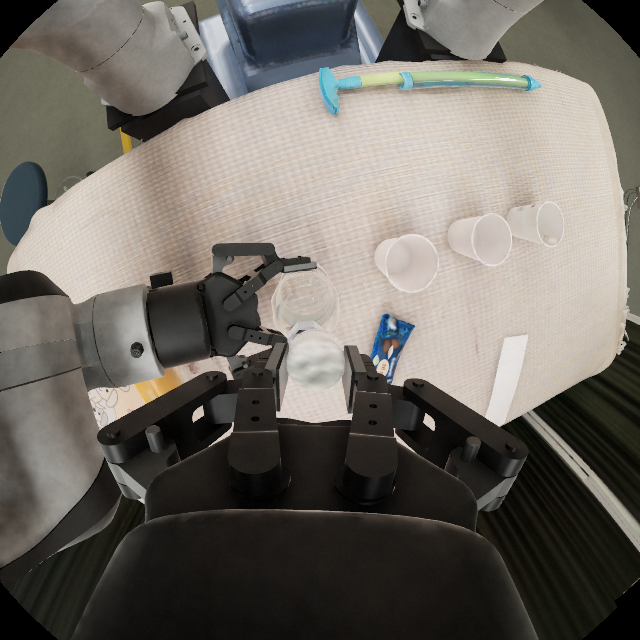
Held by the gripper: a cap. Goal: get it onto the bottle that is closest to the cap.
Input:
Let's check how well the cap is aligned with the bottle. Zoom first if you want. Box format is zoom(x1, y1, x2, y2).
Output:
zoom(290, 310, 390, 410)
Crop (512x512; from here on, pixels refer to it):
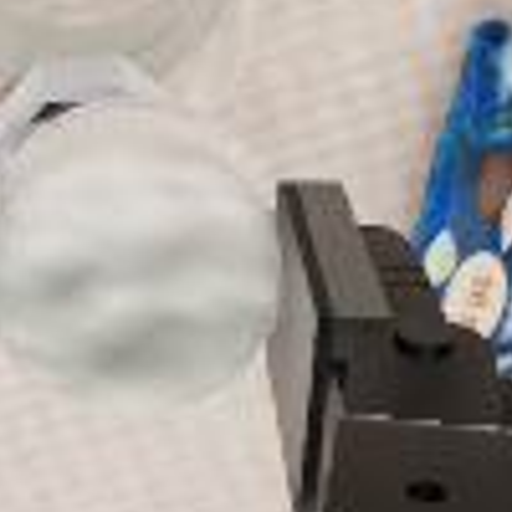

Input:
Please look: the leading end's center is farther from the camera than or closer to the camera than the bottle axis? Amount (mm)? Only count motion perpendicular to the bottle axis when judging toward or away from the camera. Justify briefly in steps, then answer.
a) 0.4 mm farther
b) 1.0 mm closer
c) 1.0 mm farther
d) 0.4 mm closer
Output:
Leading end at (133, 226), bottle at (88, 180)
Gap along the axis ≈ 16.8 mm
Pushed straight on, it lands at (127, 170)
Its miss has a component of 7.8 px closer to the camera
Scale that way ≈ 7.43 px/mm
Offset = 7.8 / 7.43 = 1.0 mm
Answer: b

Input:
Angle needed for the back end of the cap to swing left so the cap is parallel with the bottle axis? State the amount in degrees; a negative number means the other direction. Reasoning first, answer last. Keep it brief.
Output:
Leading end at (133, 226)
10 mm back along its center line: (132, 262)
If it were straight, that would be at (137, 265)
The difference has a component of 5.2 px left
At about 9.35 px/mm, that's 5.2 / 9.35 = 0.6 mm
Its back end leans asin(0.6 / 10) = 3° that way, so its leading end points right
Answer: -3

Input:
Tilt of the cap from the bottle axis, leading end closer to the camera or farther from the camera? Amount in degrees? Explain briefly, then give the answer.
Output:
Leading end at (133, 226)
10 mm back along its center line: (132, 262)
If it were straight, that would be at (137, 265)
The difference has a component of 3.2 px closer to the camera
At about 8.36 px/mm, that's 3.2 / 8.36 = 0.4 mm
Its back end leans asin(0.4 / 10) = 2° that way, so its leading end points farther from the camera
Answer: Farther, 2 degrees
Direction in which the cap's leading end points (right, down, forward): [0.00, -0.27, 0.96]
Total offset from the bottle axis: 5.1 mm
